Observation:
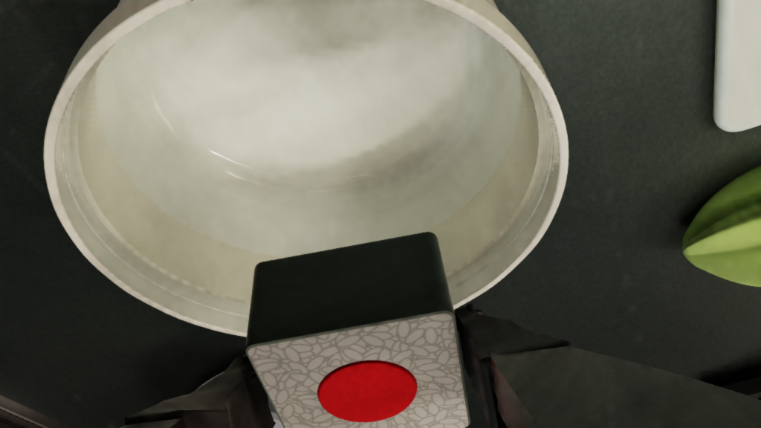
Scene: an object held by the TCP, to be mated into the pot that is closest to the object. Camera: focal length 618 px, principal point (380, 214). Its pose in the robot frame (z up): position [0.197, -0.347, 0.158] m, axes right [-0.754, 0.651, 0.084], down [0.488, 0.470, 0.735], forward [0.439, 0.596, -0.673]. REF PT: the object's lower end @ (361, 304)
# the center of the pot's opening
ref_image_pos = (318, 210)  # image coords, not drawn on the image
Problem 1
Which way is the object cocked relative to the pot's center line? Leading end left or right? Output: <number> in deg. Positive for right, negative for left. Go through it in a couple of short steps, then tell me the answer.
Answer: Leading end at (361, 304)
20 mm back along its center line: (367, 382)
If it were straight, that would be at (367, 390)
The difference has a component of 0.4 px left
At about 5.22 px/mm, that's 0.4 / 5.22 = 0.1 mm
Its tail end leans asin(0.1 / 20) = 0° that way
So: 0
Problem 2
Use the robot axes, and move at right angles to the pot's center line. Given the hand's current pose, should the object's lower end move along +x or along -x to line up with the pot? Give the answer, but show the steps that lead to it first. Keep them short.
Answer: Move right ≈ -8.4 mm, along [-0.75, 0.67, 0.00]
Move farther from the camera ≈ -6.1 mm, along [0.67, 0.75, 0.00]
x: -8.4 × -0.75 + -6.1 × 0.67 = 2.2 mm
So: +x
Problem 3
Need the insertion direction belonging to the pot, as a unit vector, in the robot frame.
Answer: [0.00, 0.00, -1.00]
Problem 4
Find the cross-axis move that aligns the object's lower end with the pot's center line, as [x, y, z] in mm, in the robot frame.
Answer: [2.2, -10.2, 0.0]
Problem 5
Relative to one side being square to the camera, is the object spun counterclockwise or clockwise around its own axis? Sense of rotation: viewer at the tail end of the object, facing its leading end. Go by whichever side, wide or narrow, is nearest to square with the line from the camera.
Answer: counterclockwise
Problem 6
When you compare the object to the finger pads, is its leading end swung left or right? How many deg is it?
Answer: 1° left
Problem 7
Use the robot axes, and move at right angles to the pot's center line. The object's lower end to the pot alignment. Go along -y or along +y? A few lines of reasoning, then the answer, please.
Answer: Move right ≈ -8.4 mm, along [-0.75, 0.67, 0.00]
Move farther from the camera ≈ -6.1 mm, along [0.67, 0.75, 0.00]
y: -8.4 × 0.67 + -6.1 × 0.75 = -10.2 mm
So: -y
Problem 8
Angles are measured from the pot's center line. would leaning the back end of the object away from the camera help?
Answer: yes
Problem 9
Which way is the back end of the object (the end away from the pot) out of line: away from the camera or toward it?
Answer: Toward it
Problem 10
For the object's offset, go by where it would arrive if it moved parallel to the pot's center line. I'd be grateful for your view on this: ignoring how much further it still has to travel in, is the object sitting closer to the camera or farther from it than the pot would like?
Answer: farther
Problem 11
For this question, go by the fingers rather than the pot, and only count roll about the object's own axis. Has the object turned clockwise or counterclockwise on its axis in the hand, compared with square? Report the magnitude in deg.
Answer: 1° clockwise
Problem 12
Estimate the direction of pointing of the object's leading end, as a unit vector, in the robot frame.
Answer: [0.09, 0.11, -0.99]
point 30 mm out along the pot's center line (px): (321, 321)
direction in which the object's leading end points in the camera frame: [-0.08, -0.63, 0.77]
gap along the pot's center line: 22.6 mm
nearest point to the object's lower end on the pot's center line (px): (320, 290)
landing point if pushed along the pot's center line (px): (355, 226)
